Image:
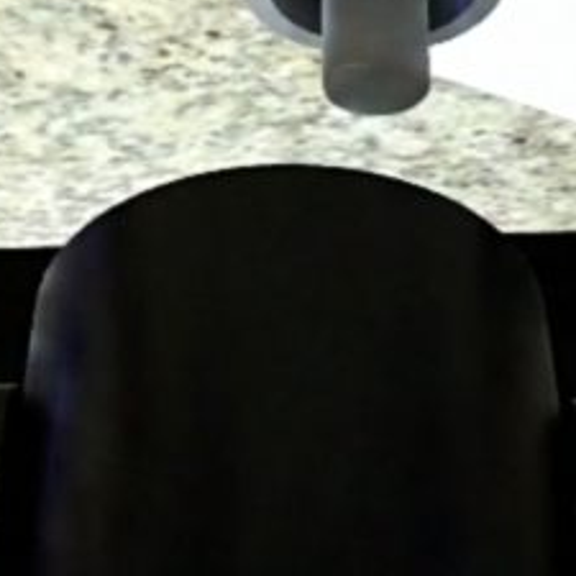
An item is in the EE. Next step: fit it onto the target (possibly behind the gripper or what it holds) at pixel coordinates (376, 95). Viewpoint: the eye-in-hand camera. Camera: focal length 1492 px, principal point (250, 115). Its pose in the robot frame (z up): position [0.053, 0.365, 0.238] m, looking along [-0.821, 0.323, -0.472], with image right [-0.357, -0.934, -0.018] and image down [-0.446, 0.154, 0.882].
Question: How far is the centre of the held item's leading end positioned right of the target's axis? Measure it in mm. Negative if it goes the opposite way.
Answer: -9

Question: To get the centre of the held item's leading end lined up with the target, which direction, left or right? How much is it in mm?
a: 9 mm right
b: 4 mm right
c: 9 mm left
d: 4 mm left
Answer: a

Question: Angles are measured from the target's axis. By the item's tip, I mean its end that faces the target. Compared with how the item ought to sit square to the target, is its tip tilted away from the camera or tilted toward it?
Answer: Away from the camera

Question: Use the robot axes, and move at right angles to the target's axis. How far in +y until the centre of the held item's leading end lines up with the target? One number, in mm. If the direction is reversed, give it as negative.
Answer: -9

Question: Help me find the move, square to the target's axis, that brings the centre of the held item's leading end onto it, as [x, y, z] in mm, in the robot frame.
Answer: [-3.2, -8.9, 0.0]

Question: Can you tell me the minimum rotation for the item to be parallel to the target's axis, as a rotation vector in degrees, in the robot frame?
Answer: [-6, -15, 0]

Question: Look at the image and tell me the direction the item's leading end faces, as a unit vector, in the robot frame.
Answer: [-0.26, 0.10, -0.96]

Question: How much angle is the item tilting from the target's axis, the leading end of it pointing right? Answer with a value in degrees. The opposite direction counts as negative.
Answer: -1
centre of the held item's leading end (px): (288, 332)
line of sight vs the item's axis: 54°
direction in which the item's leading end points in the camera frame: [0.02, -0.71, 0.70]
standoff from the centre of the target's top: 28 mm
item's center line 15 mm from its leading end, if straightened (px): (288, 479)
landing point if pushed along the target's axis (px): (290, 95)
